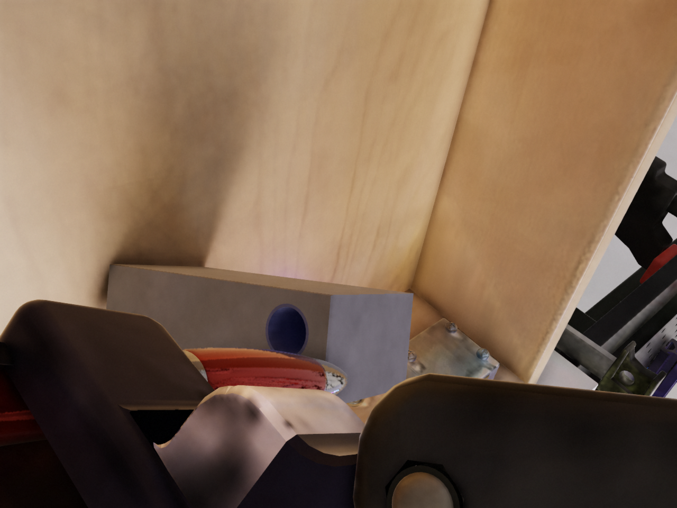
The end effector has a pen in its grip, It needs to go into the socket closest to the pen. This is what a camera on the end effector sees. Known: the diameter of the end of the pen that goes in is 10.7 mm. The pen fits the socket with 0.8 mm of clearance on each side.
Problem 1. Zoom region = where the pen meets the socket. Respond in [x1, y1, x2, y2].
[210, 228, 490, 508]
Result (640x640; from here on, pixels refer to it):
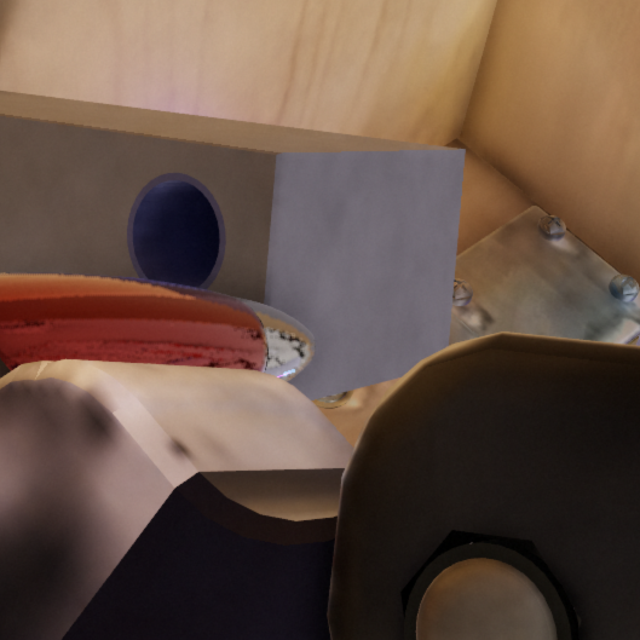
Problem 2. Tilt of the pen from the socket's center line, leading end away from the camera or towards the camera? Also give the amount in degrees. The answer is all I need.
Away, 7°
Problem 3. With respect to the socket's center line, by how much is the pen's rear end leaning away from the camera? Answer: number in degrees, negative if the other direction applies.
-7
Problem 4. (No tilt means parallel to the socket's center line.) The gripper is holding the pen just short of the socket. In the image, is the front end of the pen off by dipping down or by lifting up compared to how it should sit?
down
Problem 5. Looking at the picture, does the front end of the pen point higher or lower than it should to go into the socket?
lower
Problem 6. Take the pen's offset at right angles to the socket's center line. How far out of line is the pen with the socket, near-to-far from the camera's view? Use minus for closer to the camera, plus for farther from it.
-16.1 mm
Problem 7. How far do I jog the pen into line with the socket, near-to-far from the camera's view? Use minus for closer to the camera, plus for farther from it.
+16.1 mm
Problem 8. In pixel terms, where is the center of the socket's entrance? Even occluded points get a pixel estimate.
(175, 236)
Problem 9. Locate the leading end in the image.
(300, 346)
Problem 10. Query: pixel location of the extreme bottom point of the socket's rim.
(182, 293)
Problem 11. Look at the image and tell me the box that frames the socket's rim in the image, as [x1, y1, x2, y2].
[132, 180, 219, 293]
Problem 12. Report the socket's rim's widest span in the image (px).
113 px
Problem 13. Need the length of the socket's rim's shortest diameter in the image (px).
86 px
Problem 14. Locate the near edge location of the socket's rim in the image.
(219, 229)
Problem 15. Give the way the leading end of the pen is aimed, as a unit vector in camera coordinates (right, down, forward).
[0.49, 0.14, 0.86]
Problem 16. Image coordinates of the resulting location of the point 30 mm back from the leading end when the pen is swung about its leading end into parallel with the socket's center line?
(91, 388)
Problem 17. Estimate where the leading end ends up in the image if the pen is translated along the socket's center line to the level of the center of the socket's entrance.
(311, 343)
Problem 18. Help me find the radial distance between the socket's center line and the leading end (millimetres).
20.6 mm
